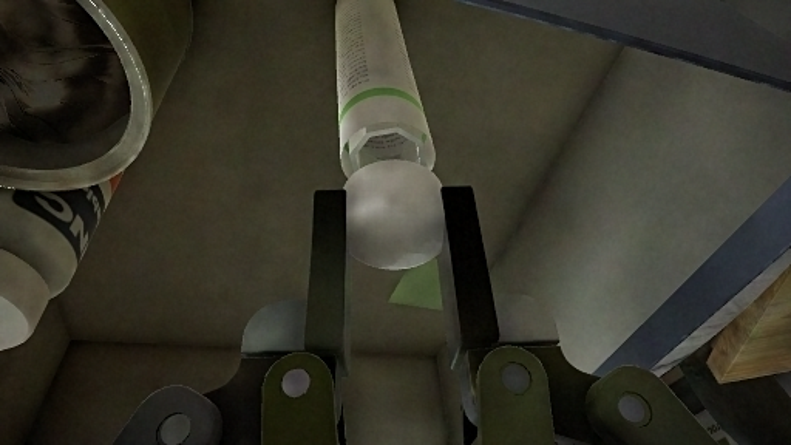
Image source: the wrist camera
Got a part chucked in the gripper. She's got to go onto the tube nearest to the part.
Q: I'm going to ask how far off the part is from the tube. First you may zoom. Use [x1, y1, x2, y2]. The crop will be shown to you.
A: [300, 100, 510, 310]
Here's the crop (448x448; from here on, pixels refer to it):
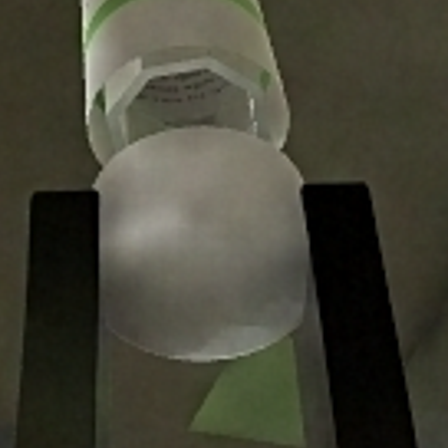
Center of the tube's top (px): [189, 127]
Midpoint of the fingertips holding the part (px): [202, 234]
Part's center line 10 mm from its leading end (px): [204, 270]
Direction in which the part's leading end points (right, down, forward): [-0.07, -0.71, 0.70]
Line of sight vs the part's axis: 43°
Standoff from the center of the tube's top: 0.0092 m
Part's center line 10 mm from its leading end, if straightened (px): [207, 269]
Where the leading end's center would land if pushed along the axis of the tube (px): [191, 156]
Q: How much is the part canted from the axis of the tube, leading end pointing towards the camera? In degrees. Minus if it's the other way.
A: 0
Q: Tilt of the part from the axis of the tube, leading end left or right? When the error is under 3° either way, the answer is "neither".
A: neither
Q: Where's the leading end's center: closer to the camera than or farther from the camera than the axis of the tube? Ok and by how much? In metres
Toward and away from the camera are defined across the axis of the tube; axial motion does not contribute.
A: Farther, 0.0044 m
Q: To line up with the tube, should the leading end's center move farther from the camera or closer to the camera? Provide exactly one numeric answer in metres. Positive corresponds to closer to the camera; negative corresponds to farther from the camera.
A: 0.0044
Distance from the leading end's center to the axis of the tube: 0.0044 m
